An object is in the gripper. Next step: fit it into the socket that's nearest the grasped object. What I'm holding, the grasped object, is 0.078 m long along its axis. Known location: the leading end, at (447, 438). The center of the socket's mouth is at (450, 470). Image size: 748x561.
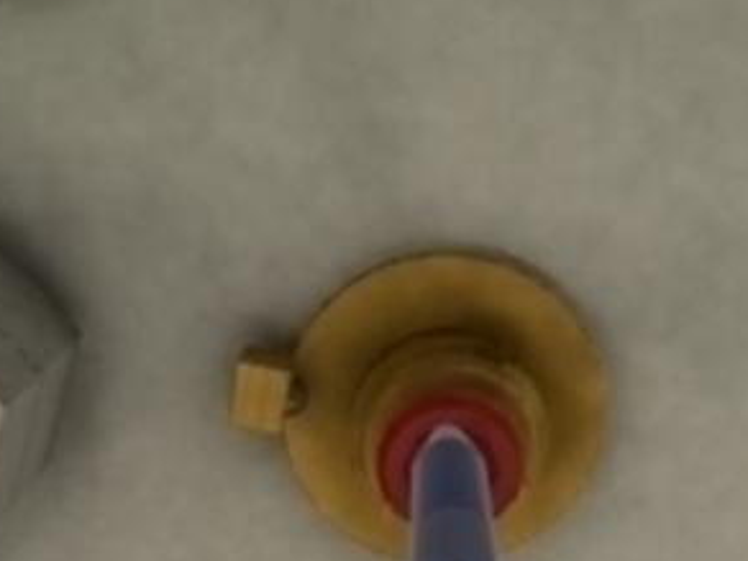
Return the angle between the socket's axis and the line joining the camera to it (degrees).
21.0 degrees
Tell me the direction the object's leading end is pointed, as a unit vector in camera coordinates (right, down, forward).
[0.01, -0.41, 0.91]
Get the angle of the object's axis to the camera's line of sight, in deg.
19.2 degrees
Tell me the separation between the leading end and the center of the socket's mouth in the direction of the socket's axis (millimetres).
3.8 mm
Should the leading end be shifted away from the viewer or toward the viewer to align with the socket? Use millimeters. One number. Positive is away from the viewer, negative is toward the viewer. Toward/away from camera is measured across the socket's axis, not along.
5.4
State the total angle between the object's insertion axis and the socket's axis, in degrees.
1.6 degrees
